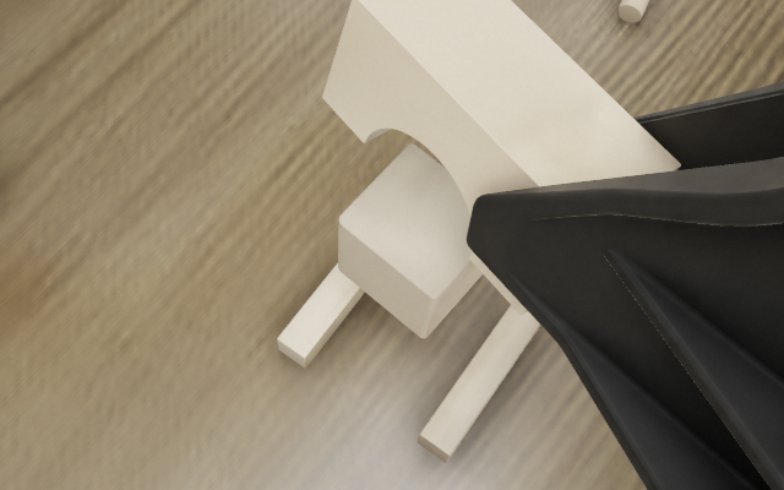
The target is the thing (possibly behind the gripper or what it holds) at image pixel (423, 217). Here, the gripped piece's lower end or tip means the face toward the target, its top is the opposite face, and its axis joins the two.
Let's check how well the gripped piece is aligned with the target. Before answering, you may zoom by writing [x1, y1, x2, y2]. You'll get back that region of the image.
[260, 0, 720, 460]
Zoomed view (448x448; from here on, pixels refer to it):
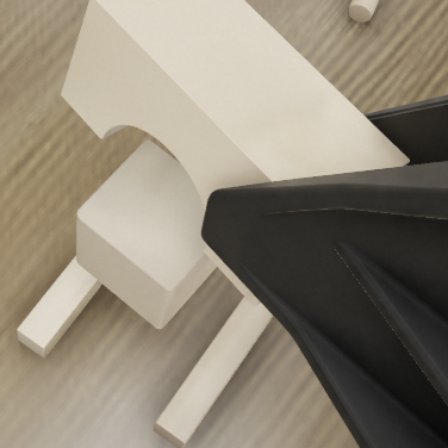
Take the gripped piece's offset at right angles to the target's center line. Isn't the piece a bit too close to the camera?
Yes
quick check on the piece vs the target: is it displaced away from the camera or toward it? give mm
toward the camera, 0.8 mm
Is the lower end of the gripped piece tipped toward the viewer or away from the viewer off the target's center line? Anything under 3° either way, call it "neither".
Toward
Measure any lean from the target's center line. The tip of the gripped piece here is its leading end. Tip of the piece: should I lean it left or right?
Right.
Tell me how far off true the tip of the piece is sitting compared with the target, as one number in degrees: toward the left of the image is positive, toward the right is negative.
9.2°
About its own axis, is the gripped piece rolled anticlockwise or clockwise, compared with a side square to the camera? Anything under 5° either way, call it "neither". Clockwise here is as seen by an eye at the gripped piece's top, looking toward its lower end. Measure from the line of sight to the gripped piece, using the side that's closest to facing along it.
Clockwise
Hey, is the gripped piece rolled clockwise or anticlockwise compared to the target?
Clockwise
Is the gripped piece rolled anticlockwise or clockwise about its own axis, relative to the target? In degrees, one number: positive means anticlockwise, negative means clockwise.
-9.6
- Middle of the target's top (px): [158, 211]
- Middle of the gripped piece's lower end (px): [200, 168]
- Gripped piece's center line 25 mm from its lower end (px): [242, 90]
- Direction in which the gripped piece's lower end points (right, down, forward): [-0.26, 0.54, 0.80]
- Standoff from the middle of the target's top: 26.8 mm
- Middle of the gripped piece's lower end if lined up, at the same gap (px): [169, 158]
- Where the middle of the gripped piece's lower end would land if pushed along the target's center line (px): [186, 221]
